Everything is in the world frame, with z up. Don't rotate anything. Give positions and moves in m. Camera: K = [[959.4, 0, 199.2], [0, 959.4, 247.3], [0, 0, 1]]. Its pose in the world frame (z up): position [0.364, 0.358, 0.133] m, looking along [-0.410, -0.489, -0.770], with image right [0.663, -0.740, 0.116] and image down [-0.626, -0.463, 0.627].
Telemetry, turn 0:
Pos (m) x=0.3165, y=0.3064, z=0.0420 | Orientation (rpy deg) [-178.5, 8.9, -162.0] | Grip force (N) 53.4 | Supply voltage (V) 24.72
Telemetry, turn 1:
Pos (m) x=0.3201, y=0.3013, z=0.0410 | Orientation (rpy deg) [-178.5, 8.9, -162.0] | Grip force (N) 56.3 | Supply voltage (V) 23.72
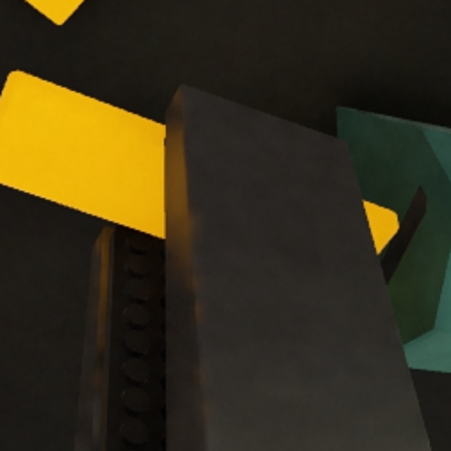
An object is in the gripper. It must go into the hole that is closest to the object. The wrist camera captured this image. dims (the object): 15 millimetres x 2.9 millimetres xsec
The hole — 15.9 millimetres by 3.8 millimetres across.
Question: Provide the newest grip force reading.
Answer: 56.3 N

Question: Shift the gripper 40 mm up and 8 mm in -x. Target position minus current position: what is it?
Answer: x=-0.0080, y=0.0000, z=0.0400

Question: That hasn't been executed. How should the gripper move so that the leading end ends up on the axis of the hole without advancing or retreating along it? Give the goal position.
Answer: x=0.3218, y=0.3021, z=0.0398
